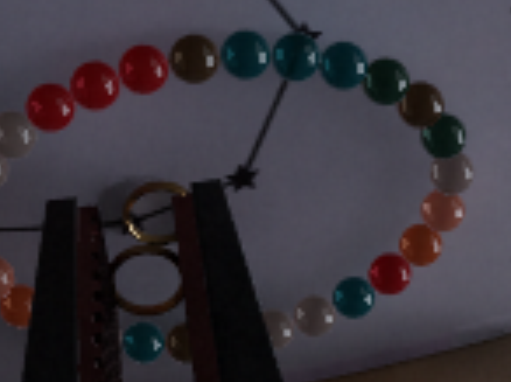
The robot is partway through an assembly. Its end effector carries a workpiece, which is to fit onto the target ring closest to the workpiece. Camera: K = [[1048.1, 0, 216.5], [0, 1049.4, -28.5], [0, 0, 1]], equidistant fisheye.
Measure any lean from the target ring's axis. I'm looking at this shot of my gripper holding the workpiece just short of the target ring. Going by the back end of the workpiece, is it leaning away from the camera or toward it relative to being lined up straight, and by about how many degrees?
Toward the camera, 6.9°

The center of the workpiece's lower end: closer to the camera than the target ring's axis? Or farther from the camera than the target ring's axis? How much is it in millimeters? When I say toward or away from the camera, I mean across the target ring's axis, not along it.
0.8 mm closer
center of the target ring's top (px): [162, 219]
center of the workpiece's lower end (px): [145, 277]
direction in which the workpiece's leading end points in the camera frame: [-0.09, -0.27, 0.96]
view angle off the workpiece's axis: 32.3 degrees
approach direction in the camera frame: [-0.11, -0.38, 0.92]
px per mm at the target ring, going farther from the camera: 4.8
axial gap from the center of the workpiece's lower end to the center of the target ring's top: 16.0 mm
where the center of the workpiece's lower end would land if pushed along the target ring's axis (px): [139, 217]
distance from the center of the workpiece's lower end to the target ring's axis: 3.9 mm
